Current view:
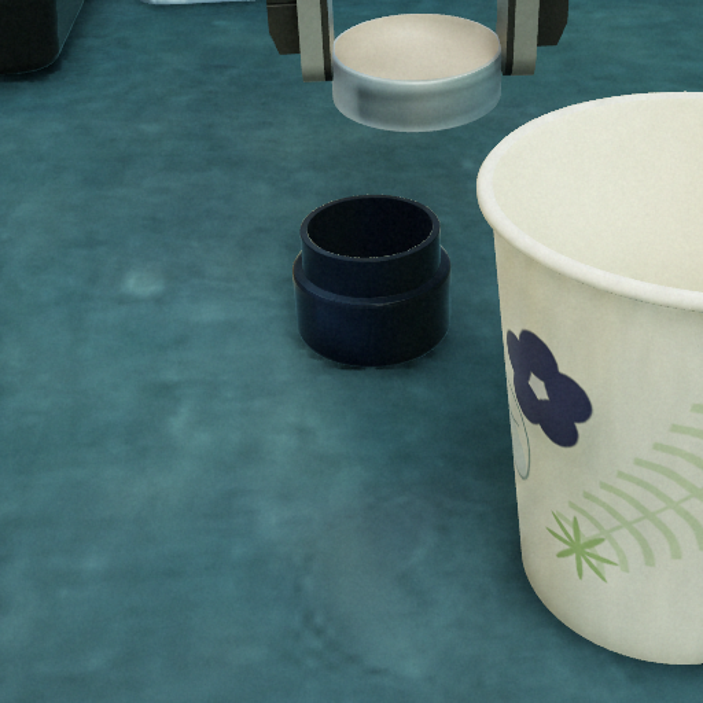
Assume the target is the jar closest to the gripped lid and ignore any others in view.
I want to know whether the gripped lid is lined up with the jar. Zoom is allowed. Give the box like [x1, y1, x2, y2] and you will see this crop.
[190, 0, 610, 420]
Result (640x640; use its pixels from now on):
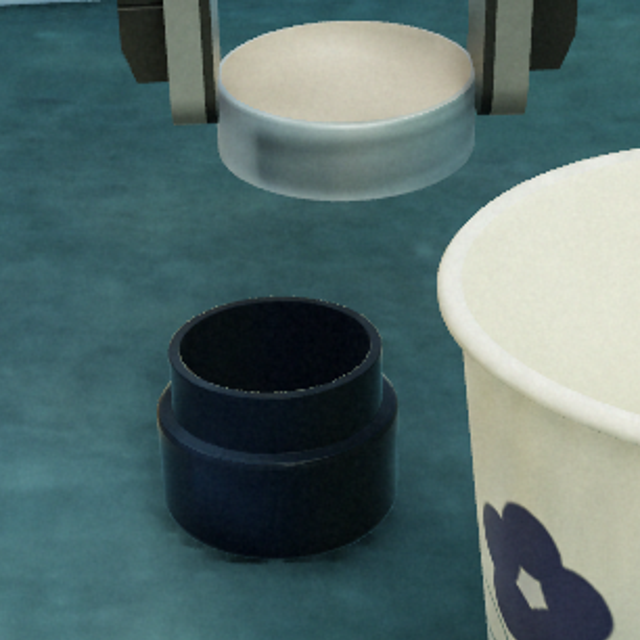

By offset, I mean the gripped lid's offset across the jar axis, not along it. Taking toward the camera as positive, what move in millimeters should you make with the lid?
2.9 mm

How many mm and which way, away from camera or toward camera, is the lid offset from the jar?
2.9 mm away from the camera.

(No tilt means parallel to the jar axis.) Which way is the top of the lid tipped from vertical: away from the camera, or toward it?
toward

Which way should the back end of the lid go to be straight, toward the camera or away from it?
Away from the camera, by 3.9°.

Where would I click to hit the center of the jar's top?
x=274, y=344

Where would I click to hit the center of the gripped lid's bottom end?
x=345, y=142

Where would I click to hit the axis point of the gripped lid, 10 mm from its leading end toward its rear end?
x=345, y=81

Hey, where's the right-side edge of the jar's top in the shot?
x=383, y=340

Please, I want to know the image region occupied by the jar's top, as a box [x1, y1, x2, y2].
[168, 295, 381, 397]

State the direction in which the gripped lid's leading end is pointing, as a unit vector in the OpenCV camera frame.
[0.05, 0.78, 0.63]

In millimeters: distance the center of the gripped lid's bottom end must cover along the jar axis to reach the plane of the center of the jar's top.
33.7 mm

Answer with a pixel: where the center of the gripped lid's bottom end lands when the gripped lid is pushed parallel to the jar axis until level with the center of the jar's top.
x=347, y=333

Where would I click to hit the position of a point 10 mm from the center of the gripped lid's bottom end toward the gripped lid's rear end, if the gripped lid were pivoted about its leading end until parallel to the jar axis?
x=344, y=80

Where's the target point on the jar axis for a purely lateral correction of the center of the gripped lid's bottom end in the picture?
x=266, y=152
